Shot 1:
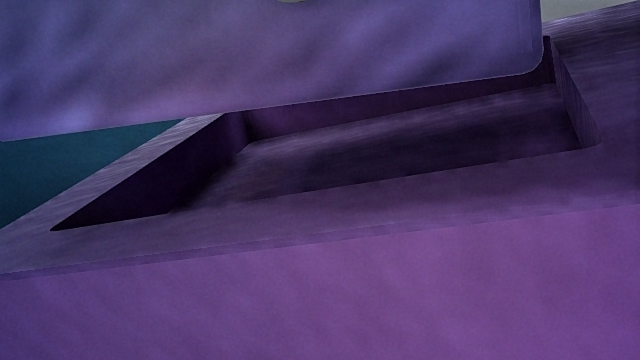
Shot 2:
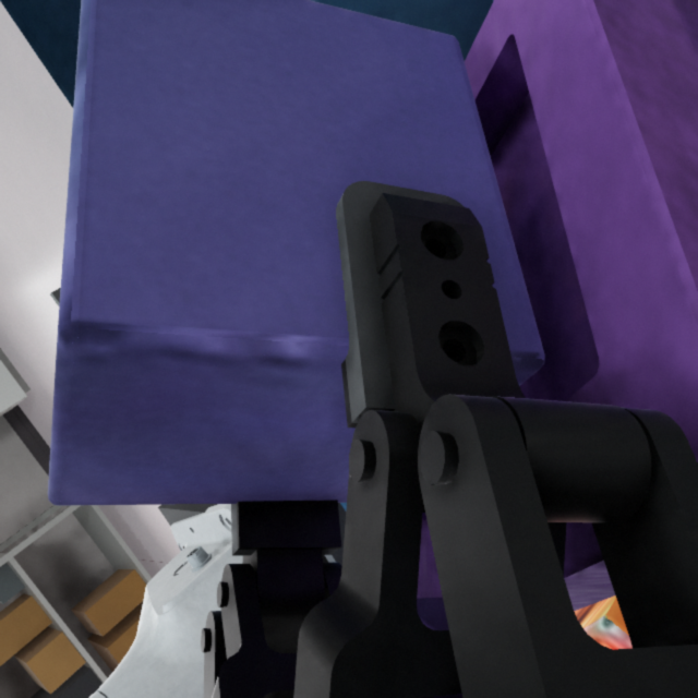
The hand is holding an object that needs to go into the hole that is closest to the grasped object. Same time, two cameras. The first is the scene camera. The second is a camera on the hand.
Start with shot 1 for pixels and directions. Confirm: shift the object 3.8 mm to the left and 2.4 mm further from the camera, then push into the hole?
Not yet. That move goes the wrong way. Swing the object's tail end 5.6 degrees to the left and 3.2 degrees nearer to the camera, pivoting on its leading end. Shift the object 3.8 mm to the right and 2.4 mm further from the camera. Then guide it straight in.
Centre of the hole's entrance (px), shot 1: (342, 115)
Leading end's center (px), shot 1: (309, 75)
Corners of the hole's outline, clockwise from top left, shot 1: (43, 233), (239, 103), (548, 34), (607, 144)
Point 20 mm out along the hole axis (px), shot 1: (312, 3)
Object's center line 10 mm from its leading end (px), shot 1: (299, 16)
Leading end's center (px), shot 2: (417, 287)
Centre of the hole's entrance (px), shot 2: (464, 294)
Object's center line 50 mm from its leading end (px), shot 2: (178, 262)
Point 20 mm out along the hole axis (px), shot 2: (373, 283)
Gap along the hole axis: 8.7 mm
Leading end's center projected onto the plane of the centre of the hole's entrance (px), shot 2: (455, 292)
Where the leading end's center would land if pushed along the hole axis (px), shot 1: (323, 123)
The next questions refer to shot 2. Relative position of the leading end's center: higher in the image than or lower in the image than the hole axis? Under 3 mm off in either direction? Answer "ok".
ok
